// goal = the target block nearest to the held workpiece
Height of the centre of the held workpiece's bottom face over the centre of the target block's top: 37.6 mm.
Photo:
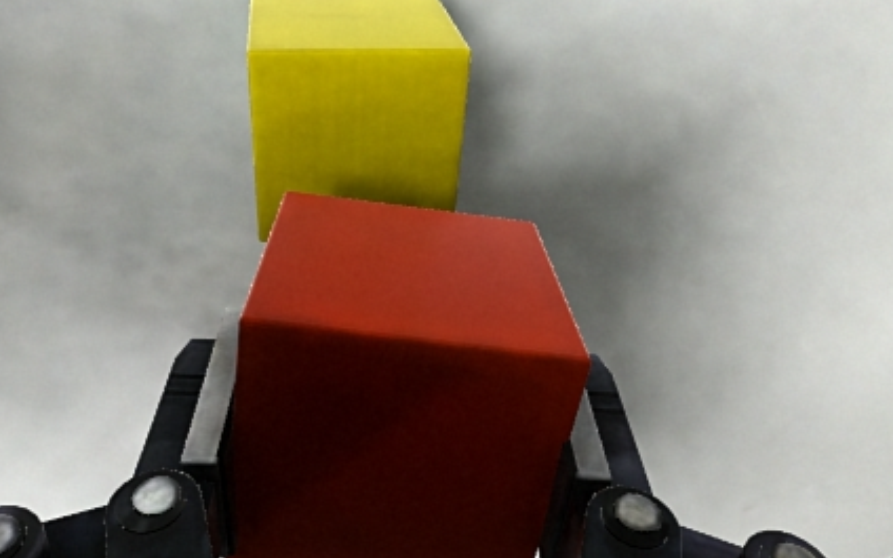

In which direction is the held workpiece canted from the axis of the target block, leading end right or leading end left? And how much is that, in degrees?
Right, 6.0°

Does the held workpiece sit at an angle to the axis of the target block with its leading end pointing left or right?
Right

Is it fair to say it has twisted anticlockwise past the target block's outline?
No

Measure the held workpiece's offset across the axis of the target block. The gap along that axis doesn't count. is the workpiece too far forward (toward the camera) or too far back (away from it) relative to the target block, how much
too far back, 18.8 mm

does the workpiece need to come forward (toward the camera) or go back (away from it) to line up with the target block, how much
forward, 18.8 mm

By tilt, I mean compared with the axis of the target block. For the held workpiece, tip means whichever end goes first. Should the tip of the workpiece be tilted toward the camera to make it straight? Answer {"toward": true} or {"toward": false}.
{"toward": true}

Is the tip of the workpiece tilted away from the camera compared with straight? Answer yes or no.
yes
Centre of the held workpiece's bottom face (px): (394, 314)
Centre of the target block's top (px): (359, 152)
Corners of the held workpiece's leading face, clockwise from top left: (284, 188), (535, 220), (488, 422), (267, 397)
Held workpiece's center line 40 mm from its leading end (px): (394, 439)
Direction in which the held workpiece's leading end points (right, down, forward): [0.00, -0.42, 0.91]
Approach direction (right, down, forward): [-0.13, -0.55, 0.83]
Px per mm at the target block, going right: 4.3
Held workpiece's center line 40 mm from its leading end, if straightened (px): (426, 466)
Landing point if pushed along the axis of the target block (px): (374, 219)
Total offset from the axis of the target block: 18.8 mm
